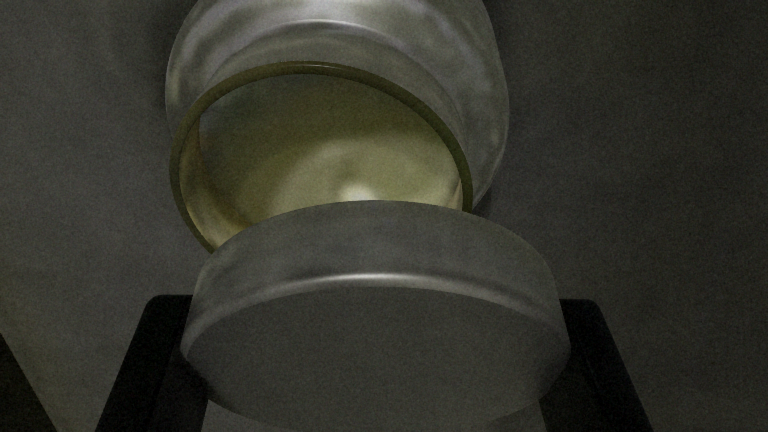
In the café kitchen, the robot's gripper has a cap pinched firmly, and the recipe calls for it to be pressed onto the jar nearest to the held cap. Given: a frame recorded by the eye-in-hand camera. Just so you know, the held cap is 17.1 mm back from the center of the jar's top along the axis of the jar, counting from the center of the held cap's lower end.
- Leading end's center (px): (376, 313)
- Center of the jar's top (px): (321, 206)
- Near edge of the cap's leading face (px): (408, 200)
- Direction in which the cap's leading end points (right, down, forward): [-0.01, -0.77, 0.63]
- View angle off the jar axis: 41°
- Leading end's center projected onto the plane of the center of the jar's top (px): (381, 248)
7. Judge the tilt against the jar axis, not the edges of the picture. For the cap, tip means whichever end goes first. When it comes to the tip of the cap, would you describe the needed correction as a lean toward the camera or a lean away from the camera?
Away
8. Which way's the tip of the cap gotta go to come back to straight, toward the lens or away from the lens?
Away
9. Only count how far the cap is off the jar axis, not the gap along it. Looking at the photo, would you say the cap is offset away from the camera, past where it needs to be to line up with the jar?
Yes
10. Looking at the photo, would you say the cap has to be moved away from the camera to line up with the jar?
No
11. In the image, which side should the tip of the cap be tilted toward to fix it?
Right
